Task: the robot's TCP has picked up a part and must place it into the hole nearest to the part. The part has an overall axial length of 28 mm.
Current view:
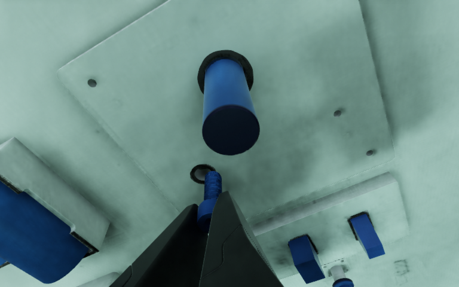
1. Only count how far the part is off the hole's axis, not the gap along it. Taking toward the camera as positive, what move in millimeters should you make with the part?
-2.0 mm
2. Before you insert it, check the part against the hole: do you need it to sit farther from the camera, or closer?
Farther
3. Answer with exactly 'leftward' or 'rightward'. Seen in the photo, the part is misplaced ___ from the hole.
rightward
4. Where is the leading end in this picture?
[213, 177]
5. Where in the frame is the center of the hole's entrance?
[203, 174]
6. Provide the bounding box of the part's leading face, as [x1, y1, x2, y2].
[204, 171, 221, 183]
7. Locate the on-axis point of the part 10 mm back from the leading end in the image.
[213, 192]
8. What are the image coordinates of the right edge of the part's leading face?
[221, 177]
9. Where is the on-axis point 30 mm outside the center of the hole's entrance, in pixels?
[201, 222]
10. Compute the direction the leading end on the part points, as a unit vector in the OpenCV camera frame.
[-0.04, -0.55, 0.83]
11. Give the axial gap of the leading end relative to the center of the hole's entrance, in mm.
4.6
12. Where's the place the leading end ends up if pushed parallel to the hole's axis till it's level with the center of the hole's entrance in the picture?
[213, 171]
